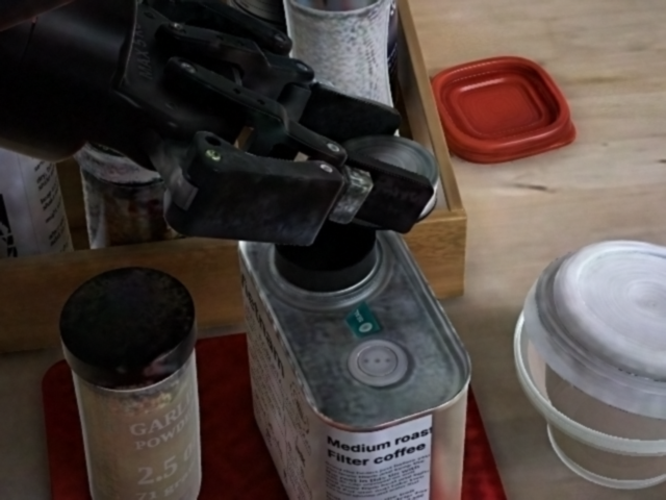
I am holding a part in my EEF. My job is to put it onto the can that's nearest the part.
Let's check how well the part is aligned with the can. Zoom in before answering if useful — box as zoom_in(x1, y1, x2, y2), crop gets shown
zoom_in(190, 100, 500, 410)
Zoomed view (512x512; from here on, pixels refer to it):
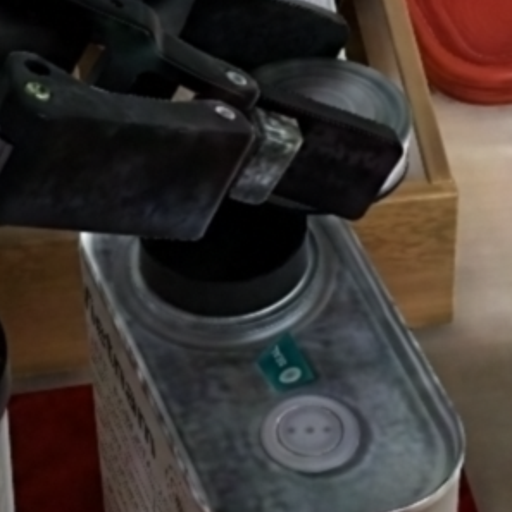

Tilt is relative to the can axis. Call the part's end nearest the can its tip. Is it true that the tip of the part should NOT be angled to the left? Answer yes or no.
yes

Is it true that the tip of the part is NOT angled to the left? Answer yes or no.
no

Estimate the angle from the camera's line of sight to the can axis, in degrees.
44°

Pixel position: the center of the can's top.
[222, 223]

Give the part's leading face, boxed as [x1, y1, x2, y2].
[220, 99, 408, 215]

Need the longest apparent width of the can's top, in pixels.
171 px

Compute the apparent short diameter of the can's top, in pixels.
121 px

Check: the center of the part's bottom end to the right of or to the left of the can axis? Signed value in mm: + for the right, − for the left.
21.0

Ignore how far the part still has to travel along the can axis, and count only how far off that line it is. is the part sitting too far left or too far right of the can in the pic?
too far right

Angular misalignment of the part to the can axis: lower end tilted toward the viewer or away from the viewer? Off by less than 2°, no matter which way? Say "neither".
Toward

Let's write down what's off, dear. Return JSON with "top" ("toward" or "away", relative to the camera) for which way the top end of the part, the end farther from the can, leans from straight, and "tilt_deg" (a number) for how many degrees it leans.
{"top": "away", "tilt_deg": 6}

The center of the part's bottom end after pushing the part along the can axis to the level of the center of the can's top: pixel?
[314, 175]

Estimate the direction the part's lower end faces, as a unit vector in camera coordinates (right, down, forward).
[-0.01, 0.77, 0.64]

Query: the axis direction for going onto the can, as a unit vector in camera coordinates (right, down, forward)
[0.02, 0.69, 0.72]

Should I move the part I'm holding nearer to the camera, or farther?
I should move it nearer.

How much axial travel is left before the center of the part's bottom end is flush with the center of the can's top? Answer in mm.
6.1 mm

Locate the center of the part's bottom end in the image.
[314, 156]
